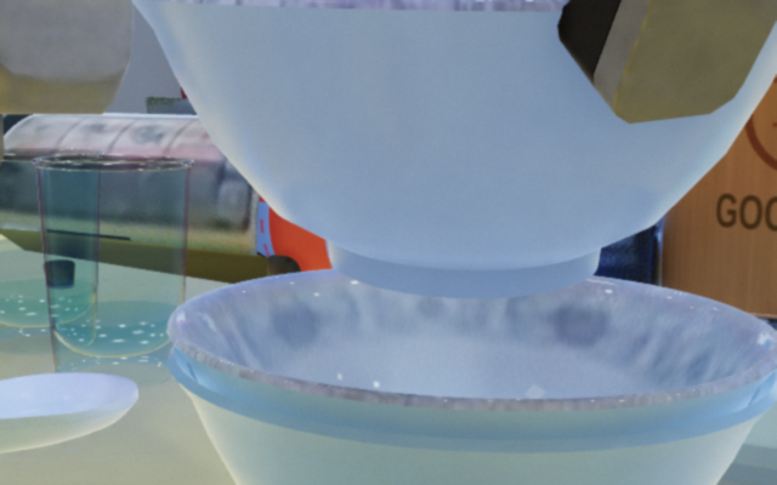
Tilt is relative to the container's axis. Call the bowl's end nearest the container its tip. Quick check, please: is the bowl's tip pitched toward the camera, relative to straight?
No
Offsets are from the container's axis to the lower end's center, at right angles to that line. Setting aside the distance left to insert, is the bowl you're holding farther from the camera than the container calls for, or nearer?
Nearer
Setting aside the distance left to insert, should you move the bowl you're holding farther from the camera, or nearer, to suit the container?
Farther
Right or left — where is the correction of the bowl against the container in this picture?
Right
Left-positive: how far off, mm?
1.3 mm
